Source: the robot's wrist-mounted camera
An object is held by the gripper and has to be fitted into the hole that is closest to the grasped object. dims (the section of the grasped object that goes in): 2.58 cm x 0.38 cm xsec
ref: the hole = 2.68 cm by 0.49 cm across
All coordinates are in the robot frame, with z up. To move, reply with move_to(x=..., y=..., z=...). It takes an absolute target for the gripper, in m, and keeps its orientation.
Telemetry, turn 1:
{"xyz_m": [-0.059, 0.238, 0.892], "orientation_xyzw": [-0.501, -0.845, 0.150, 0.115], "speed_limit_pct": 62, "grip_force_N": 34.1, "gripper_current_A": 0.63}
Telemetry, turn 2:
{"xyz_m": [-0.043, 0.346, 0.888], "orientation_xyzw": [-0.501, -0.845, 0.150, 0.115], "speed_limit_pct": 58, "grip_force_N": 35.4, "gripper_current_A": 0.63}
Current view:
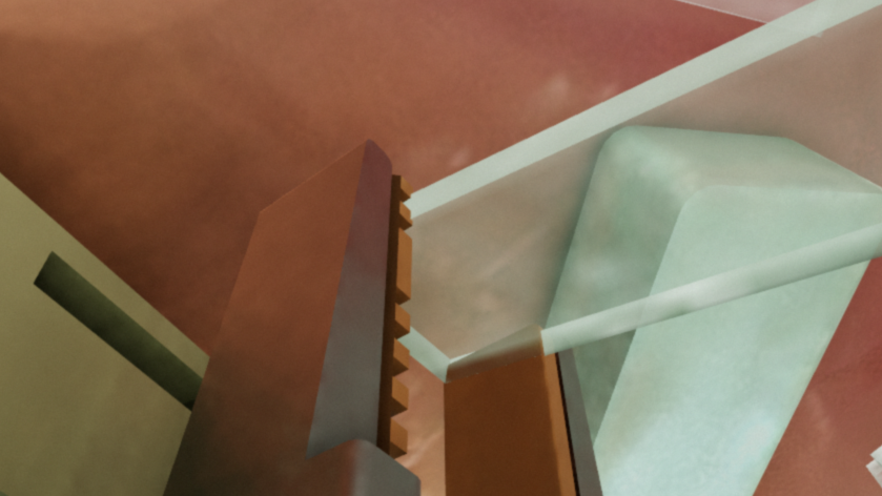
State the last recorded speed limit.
58%

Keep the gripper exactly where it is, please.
move_to(x=-0.043, y=0.346, z=0.888)

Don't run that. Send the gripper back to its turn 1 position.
move_to(x=-0.059, y=0.238, z=0.892)
